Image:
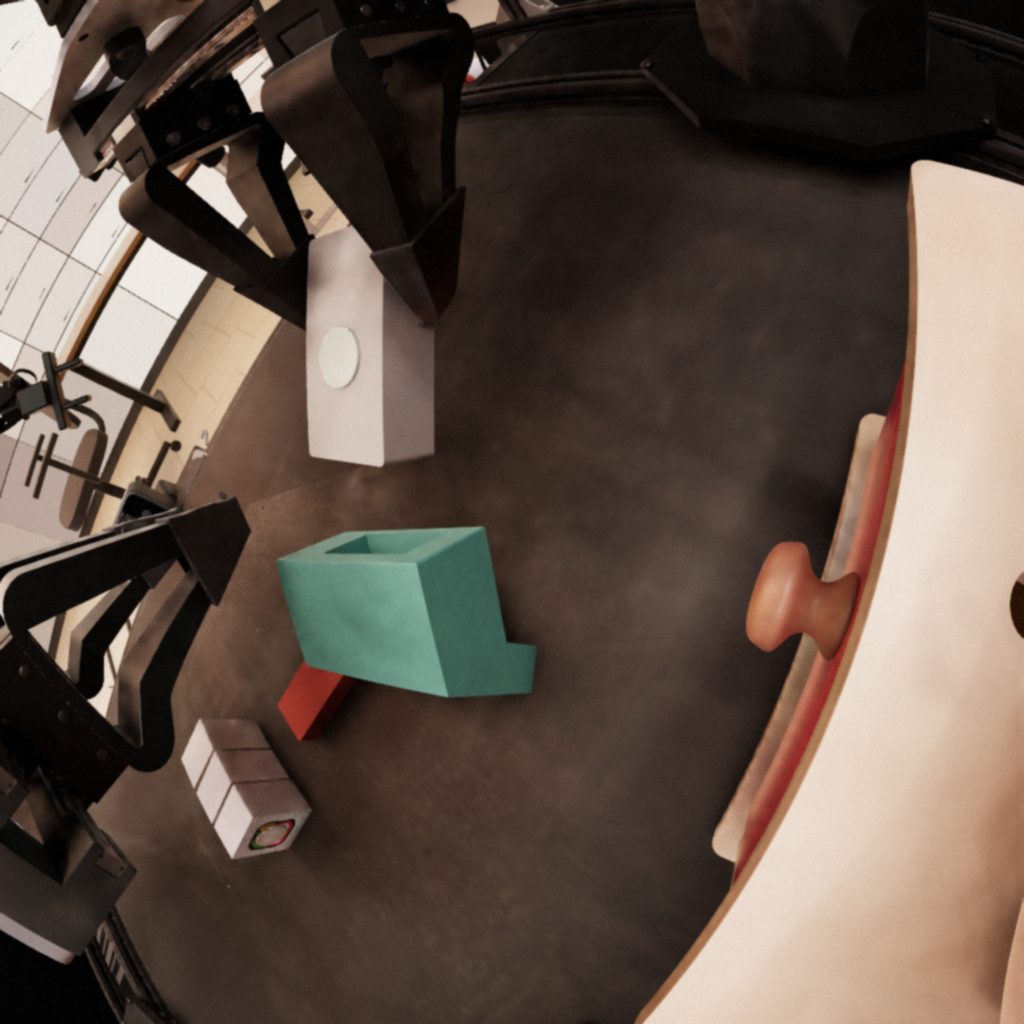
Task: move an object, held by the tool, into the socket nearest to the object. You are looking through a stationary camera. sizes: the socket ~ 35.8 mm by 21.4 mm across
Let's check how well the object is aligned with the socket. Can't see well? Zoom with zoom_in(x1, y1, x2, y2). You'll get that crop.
zoom_in(190, 130, 640, 580)
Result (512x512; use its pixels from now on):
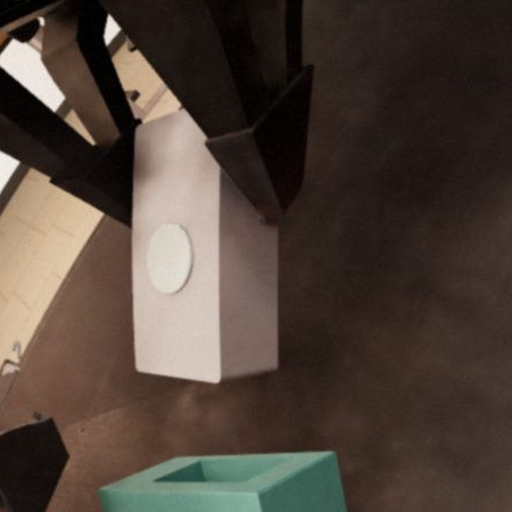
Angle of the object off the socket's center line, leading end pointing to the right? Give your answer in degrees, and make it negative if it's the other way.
-9
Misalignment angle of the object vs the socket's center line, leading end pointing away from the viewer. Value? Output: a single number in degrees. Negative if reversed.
7
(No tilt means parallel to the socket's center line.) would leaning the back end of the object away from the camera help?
yes
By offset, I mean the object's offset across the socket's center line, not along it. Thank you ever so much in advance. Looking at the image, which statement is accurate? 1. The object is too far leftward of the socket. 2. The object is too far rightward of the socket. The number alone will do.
2
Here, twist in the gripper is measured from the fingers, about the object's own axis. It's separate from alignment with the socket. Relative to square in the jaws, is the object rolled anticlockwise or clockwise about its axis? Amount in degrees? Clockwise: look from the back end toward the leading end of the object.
7 degrees clockwise
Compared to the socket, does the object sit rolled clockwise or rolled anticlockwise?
clockwise
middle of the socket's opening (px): (219, 470)
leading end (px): (204, 371)
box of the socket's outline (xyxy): [150, 457, 293, 482]
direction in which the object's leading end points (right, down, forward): [-0.02, 0.96, 0.27]
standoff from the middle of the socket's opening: 27.2 mm
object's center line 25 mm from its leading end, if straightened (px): (187, 279)
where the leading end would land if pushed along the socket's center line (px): (224, 469)
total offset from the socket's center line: 1.8 mm
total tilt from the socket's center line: 11 degrees
